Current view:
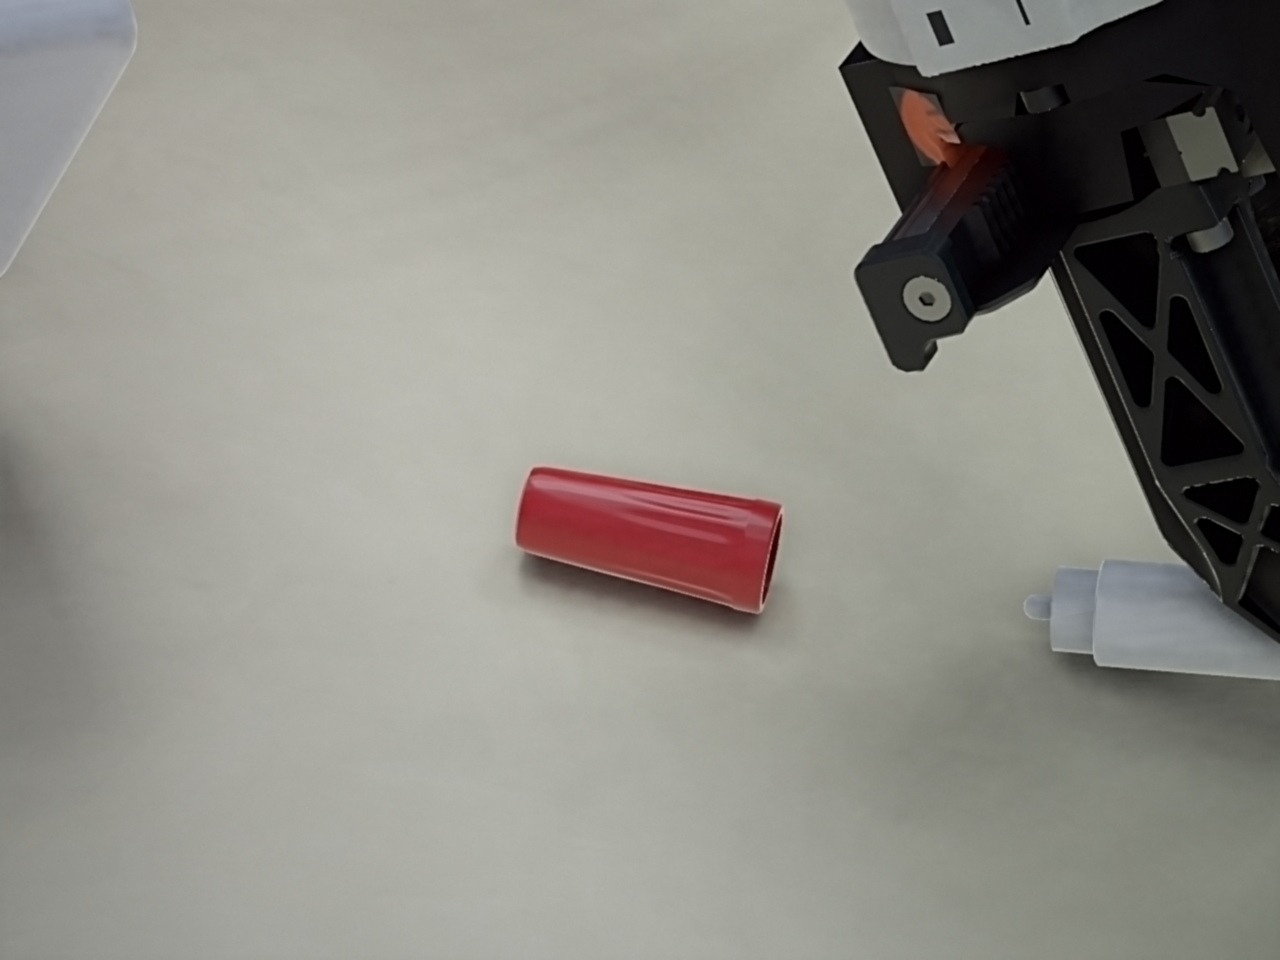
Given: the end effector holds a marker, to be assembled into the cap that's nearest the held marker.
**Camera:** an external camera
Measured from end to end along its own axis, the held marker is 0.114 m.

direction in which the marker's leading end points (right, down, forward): [-0.97, -0.07, 0.22]

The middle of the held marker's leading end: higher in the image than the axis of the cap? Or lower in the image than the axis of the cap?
higher
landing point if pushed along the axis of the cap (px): x=775, y=553

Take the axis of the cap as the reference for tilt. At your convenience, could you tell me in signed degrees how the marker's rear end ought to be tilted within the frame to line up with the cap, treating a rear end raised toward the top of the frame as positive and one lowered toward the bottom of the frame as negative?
-7.5°

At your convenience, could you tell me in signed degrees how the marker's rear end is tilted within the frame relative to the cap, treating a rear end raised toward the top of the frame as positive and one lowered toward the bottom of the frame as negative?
+7.5°

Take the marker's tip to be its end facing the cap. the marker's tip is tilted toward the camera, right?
no

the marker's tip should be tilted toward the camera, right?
yes
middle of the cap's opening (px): x=771, y=559
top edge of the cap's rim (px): x=781, y=512
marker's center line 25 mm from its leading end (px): x=1207, y=620

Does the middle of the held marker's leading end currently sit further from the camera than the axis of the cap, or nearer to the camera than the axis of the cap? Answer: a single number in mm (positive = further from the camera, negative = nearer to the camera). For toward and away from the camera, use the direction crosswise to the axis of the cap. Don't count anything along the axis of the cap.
3.2

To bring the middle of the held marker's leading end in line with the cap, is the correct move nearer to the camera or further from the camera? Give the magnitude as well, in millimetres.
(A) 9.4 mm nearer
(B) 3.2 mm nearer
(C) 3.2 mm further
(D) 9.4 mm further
B
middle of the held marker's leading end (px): x=1024, y=605
